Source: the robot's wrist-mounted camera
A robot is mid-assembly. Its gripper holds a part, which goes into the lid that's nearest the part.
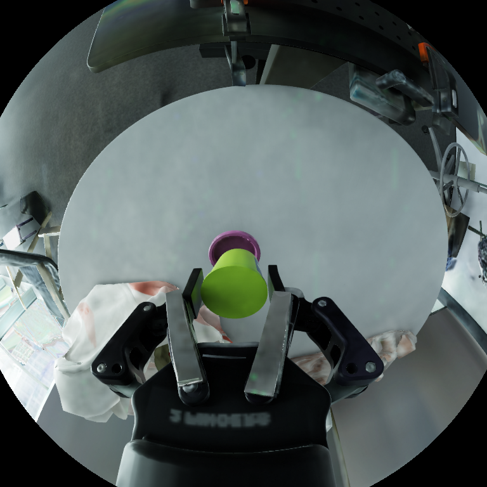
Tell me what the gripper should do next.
Tilt the part's back end 6° away from the camera, pivoting on its leading end. Shift the part 4 mm left and 4 mm towards the camera. Then push it straight in.
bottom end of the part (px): [237, 266]
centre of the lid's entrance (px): [234, 255]
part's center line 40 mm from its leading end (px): [236, 289]
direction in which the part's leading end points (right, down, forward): [0.00, -0.31, 0.95]
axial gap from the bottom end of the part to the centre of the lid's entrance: 13 mm
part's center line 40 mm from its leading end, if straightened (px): [237, 294]
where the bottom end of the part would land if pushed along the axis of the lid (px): [238, 259]
